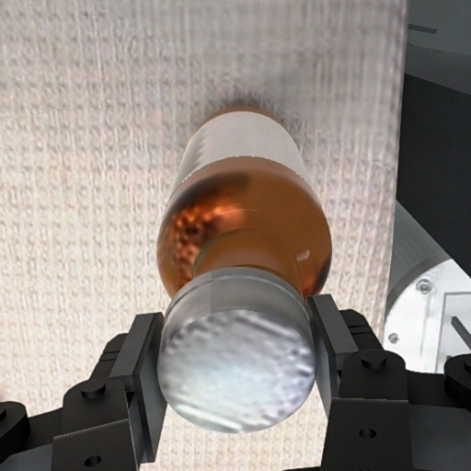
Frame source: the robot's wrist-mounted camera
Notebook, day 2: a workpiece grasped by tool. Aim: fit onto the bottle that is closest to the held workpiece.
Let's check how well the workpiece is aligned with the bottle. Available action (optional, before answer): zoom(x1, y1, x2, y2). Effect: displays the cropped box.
zoom(110, 201, 380, 471)
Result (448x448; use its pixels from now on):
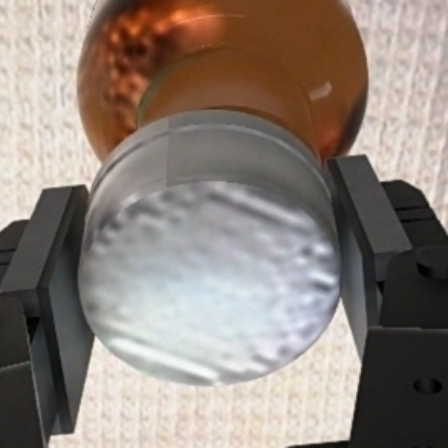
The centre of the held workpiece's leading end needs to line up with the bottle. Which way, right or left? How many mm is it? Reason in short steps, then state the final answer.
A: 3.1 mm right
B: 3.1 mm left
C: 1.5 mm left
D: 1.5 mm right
Leading end at (210, 215), bottle at (226, 195)
Gap along the axis ≈ 6.1 mm
Pushed straight on, it lands at (209, 197)
Its miss has a component of 17.7 px left
Scale that way ≈ 5.8 px/mm
Offset = 17.7 / 5.8 = 3.1 mm
So: A
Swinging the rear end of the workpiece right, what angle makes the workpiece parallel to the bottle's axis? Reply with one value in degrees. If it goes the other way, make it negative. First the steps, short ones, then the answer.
Leading end at (210, 215)
10 mm back along its center line: (212, 253)
If it were straight, that would be at (212, 249)
The difference has a component of 0.3 px left
At about 6.39 px/mm, that's 0.3 / 6.39 = 0.0 mm
Its rear end leans asin(0.0 / 10) = 0° that way
So: 0
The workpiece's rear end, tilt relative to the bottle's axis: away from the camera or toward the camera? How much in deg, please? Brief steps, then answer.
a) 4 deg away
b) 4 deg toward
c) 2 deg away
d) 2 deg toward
Leading end at (210, 215)
10 mm back along its center line: (212, 253)
If it were straight, that would be at (212, 249)
The difference has a component of 3.7 px away from the camera
At about 5.42 px/mm, that's 3.7 / 5.42 = 0.7 mm
Its rear end leans asin(0.7 / 10) = 4° that way, so its leading end points toward the camera
So: a
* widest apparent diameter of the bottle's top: 199 px
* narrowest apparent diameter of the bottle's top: 172 px
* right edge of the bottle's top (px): (326, 187)
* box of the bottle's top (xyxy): [127, 105, 325, 277]
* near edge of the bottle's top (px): (220, 105)
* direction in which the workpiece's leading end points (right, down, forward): [-0.03, -0.43, 0.90]
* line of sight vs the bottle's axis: 30 deg
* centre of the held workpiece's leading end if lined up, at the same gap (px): (228, 213)
